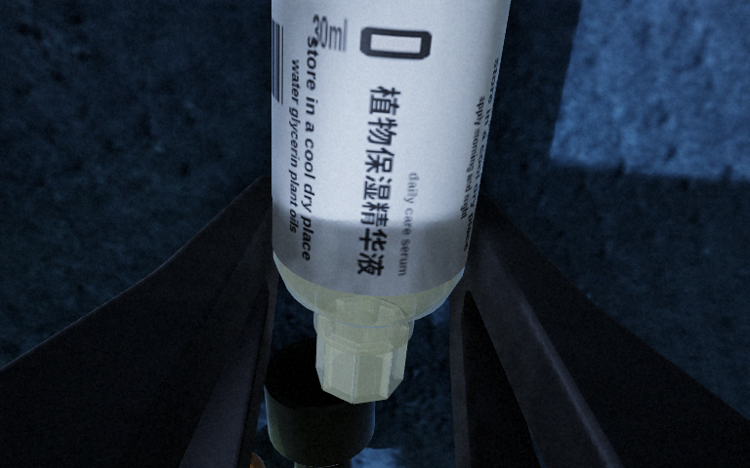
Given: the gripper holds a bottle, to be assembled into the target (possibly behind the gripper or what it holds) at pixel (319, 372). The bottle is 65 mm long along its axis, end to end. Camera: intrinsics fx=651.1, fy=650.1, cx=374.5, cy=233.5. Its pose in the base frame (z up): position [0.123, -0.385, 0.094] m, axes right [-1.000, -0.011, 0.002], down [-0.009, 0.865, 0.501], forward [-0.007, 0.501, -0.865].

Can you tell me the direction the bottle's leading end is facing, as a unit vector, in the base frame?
[0.06, 1.00, 0.02]

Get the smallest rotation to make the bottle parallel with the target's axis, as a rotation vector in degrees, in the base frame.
[-1, 0, 4]

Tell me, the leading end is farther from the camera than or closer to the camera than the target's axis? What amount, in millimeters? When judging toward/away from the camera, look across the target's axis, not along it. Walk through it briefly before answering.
Leading end at [359, 373], target at [319, 372]
Gap along the axis ≈ 1.5 mm
Pushed straight in, it lands at [359, 380]
Its miss has a component of 9.1 px closer to the camera
Scale that way ≈ 4.23 px/mm
Offset = 9.1 / 4.23 = 2.2 mm
Answer: closer, 2.2 mm

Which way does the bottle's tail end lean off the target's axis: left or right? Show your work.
Leading end at [359, 373]
50 mm back along its center line: [385, 57]
If it were straight, that would be at [359, 57]
The difference has a component of 26.3 px right
At about 8.22 px/mm, that's 26.3 / 8.22 = 3.2 mm
Its tail end leans asin(3.2 / 50) = 4° that way, so its leading end points left
Answer: right

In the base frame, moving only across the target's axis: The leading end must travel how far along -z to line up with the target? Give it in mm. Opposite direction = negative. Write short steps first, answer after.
Move right ≈ -6.3 mm, along [-1.00, 0.00, -0.06]
Move farther from the camera ≈ 2.2 mm, along [0.06, 0.01, -1.00]
z: -6.3 × -0.06 + 2.2 × -1.0 = -1.8 mm
Answer: +1.8

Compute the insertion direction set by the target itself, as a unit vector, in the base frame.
[0.00, 1.00, 0.01]
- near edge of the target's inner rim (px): [319, 406]
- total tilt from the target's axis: 4°
